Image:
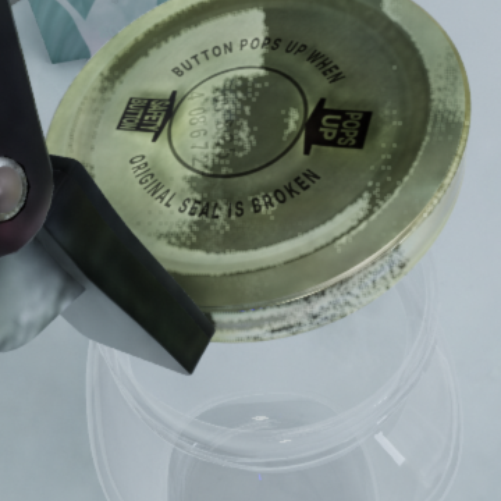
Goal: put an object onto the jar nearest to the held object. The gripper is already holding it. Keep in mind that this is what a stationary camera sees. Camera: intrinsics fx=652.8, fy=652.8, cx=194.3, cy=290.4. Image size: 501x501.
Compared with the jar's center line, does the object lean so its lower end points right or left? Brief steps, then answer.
Lower end at (250, 160)
10 mm back along its center line: (237, 118)
If it were straight, that would be at (248, 114)
The difference has a component of 10.4 px left
At about 6.63 px/mm, that's 10.4 / 6.63 = 1.6 mm
Its upper end leans asin(1.6 / 10) = 9° that way, so its lower end points right
So: right
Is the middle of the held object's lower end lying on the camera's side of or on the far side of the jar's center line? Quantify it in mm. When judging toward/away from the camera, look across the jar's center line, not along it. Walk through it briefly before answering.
Lower end at (250, 160), jar at (259, 276)
Gap along the axis ≈ 15.3 mm
Pushed straight on, it lands at (253, 217)
Its miss has a component of 58.7 px away from the camera
Scale that way ≈ 4.56 px/mm
Offset = 58.7 / 4.56 = 12.9 mm
So: far side, 12.9 mm
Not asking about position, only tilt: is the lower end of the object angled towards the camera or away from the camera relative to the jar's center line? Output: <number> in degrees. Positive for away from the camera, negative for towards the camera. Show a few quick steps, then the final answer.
If it were straight, the object would be seen about 43° from end-on
It's seen about 40° from end-on
Its upper end leans 43 - 40 = 3° towards the camera, so its lower end points away from the camera
So: +3
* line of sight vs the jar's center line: 33°
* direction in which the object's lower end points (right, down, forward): [0.27, 0.46, 0.85]
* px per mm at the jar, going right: 5.8
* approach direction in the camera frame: [0.11, 0.52, 0.85]
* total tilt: 10°
